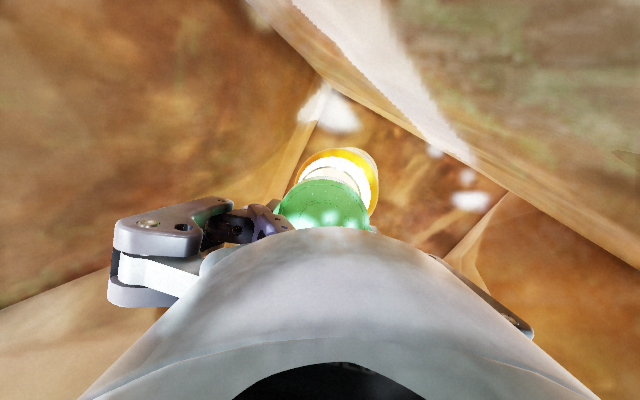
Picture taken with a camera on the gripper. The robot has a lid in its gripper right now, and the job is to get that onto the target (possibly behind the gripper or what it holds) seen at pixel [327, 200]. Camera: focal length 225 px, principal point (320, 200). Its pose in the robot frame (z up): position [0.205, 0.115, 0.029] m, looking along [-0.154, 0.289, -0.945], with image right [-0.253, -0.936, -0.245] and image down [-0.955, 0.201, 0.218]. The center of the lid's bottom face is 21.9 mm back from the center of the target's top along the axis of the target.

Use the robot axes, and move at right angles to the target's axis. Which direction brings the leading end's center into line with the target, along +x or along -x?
+x
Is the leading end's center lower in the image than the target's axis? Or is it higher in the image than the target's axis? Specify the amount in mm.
10.5 mm lower
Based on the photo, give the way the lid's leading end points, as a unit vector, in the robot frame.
[0.08, 0.22, -0.97]
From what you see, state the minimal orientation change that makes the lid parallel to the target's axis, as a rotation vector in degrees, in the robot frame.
[-13, 4, 0]
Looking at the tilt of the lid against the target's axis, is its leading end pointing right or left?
left
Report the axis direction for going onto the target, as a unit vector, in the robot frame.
[0.00, 0.00, -1.00]
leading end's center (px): (322, 218)
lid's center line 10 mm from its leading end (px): (322, 222)
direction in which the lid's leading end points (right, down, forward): [0.01, -0.24, 0.97]
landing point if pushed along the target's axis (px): (328, 211)
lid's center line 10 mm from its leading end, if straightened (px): (319, 222)
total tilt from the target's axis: 13°
